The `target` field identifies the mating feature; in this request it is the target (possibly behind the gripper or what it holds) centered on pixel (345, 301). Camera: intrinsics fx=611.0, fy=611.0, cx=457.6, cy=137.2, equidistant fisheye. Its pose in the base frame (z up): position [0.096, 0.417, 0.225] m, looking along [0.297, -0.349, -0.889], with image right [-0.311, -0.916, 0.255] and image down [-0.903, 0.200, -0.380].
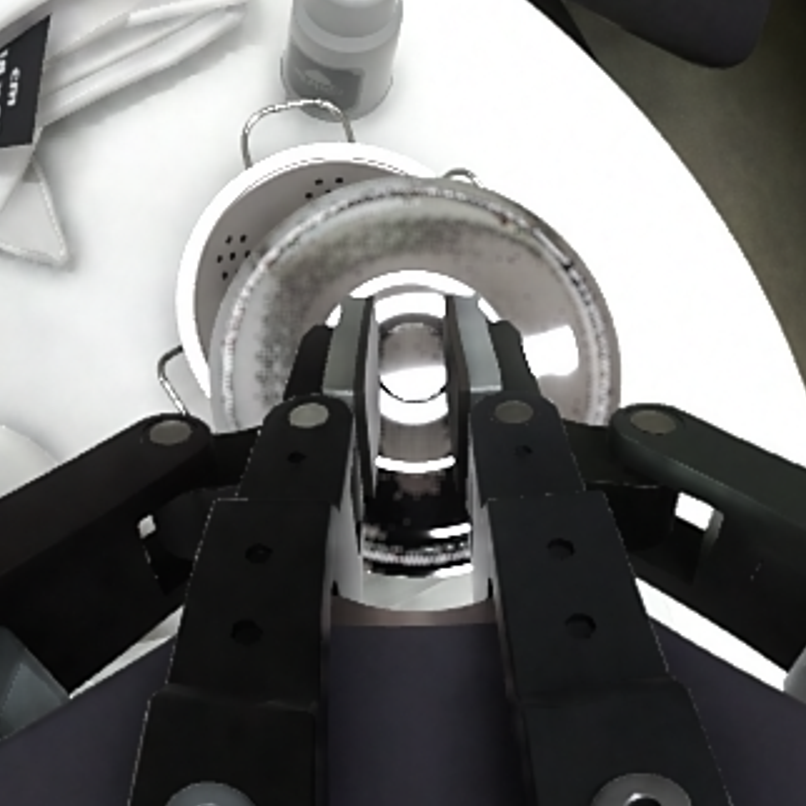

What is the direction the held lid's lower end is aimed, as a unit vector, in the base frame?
[-0.13, -0.16, -0.98]
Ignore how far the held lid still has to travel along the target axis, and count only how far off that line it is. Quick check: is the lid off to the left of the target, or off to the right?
It's off to the right.
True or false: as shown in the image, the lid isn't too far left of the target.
True
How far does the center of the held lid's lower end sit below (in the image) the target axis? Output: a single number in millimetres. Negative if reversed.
21
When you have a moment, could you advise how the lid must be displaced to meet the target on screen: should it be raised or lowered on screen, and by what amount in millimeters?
Raised, 21 mm
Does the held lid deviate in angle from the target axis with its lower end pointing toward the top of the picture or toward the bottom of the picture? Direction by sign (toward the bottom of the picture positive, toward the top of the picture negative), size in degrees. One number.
4
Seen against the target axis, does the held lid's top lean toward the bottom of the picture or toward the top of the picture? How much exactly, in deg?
Up, 4 degrees
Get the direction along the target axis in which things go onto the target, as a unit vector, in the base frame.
[0.00, 0.00, -1.00]
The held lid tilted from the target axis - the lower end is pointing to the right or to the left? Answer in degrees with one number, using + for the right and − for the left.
11
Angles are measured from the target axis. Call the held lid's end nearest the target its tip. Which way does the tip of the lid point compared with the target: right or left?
Right
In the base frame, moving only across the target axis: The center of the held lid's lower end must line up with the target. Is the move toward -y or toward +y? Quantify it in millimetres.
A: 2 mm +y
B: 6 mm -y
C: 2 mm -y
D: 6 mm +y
D
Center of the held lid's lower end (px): (414, 371)
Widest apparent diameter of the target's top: 332 px
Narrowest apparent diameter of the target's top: 320 px
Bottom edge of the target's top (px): (341, 470)
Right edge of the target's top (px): (507, 308)
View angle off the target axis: 9 degrees
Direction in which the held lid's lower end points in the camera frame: [-0.06, 0.45, 0.89]
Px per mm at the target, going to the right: 3.4
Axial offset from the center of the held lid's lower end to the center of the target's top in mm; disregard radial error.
Can't tell exactly when looking along the axis: roughly 35 to 54 mm. A look from the side would help.
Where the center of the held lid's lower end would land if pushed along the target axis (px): (387, 373)
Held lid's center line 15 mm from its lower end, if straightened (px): (428, 369)
